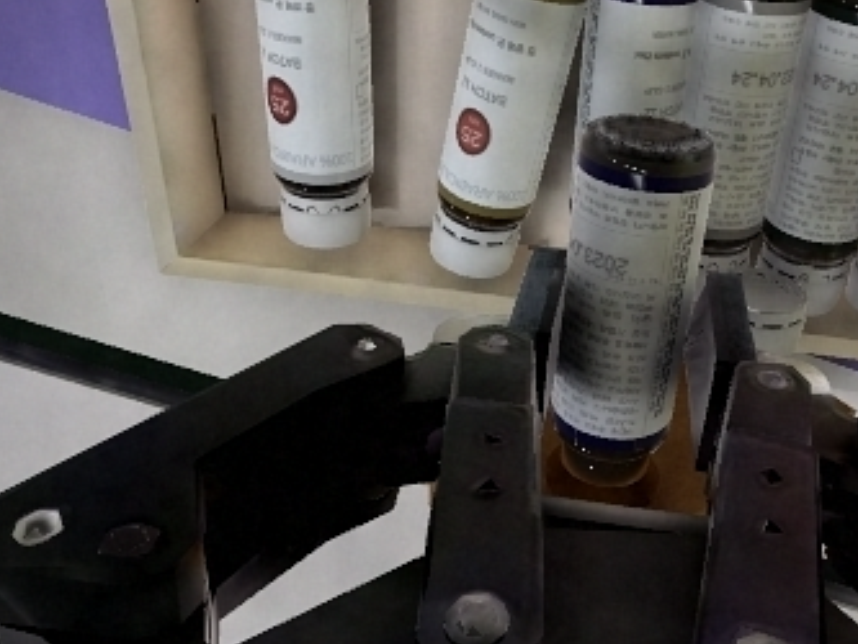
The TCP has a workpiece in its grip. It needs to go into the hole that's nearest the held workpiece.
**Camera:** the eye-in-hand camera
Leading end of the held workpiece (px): x=604, y=458
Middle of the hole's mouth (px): x=602, y=474
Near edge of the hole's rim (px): x=596, y=516
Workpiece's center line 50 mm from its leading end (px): x=635, y=238
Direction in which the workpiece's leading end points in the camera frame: [-0.10, 0.89, 0.45]
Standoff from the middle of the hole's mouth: 7.9 mm
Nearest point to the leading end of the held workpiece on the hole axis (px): x=606, y=446
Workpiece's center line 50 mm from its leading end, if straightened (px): x=634, y=249
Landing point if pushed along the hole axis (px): x=600, y=486

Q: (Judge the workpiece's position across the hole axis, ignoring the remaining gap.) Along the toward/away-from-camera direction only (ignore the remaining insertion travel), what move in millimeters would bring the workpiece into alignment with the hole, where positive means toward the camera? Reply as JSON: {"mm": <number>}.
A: {"mm": -3.7}

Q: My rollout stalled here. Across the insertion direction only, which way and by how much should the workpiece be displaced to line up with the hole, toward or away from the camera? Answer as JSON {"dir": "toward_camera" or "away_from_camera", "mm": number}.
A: {"dir": "away_from_camera", "mm": 3.7}

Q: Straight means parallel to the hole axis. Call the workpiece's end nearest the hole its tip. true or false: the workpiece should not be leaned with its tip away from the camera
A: false

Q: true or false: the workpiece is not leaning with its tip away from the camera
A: true
